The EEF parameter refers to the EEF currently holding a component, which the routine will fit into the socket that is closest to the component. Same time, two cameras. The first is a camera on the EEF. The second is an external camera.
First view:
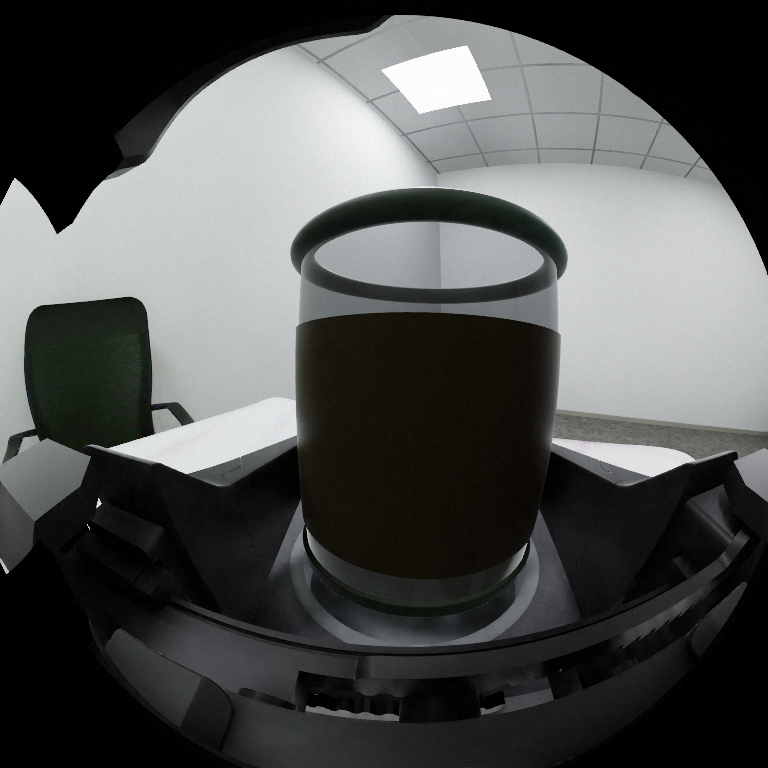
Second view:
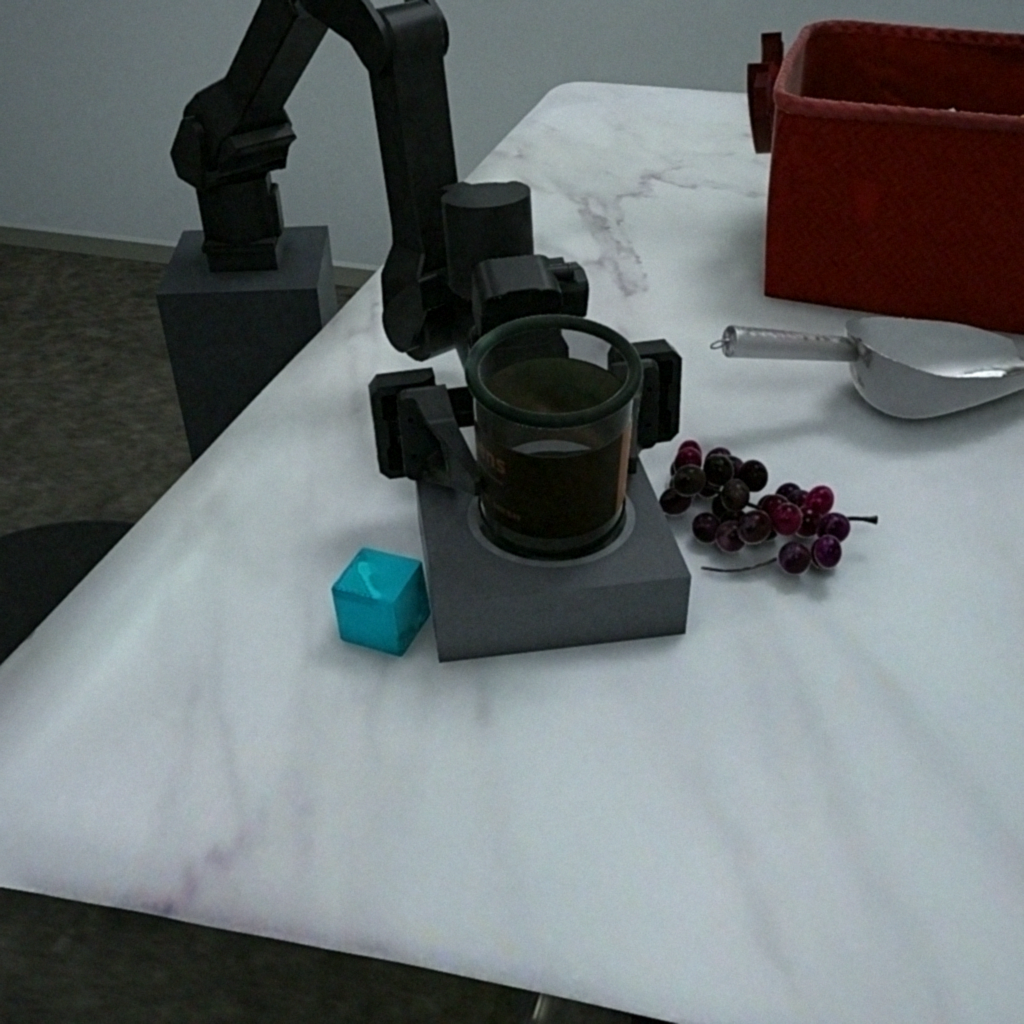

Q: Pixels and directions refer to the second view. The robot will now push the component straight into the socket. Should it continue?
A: No. Swing the component's upper end 7.6 degrees away from the camera, pivoting on its lower end. Then push it straight in.
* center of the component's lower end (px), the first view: (416, 536)
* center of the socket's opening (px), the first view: (416, 548)
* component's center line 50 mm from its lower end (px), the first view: (425, 406)
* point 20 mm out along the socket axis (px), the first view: (419, 509)
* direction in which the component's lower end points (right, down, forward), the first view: [-0.03, 1.00, 0.07]
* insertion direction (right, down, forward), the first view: [0.01, 0.98, 0.20]
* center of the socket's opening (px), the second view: (551, 513)
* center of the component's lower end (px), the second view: (551, 505)
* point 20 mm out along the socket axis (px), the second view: (551, 485)
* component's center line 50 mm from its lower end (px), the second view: (552, 438)
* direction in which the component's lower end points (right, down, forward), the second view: [0.02, 0.72, 0.70]
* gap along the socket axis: 6 mm
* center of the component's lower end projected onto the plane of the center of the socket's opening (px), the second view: (551, 514)
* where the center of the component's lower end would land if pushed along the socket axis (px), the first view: (416, 548)
